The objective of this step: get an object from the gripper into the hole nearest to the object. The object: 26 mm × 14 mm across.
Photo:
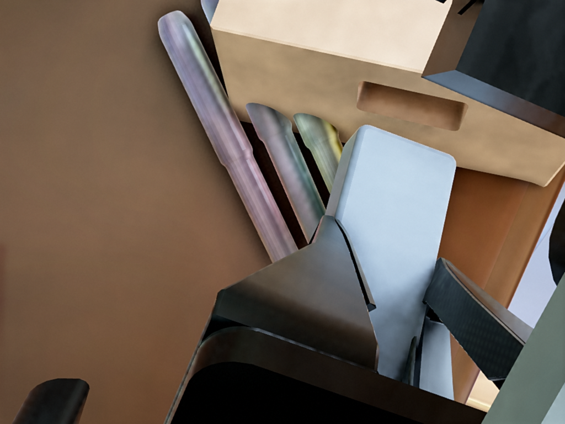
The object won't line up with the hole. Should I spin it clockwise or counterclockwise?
Spin it 16° counterclockwise.

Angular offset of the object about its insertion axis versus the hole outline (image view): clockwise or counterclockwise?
clockwise

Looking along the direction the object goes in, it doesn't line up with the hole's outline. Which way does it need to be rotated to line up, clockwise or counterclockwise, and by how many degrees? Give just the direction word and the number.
counterclockwise 16

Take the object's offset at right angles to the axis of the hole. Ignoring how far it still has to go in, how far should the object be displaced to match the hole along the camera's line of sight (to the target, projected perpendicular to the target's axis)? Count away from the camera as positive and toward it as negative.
-5 mm
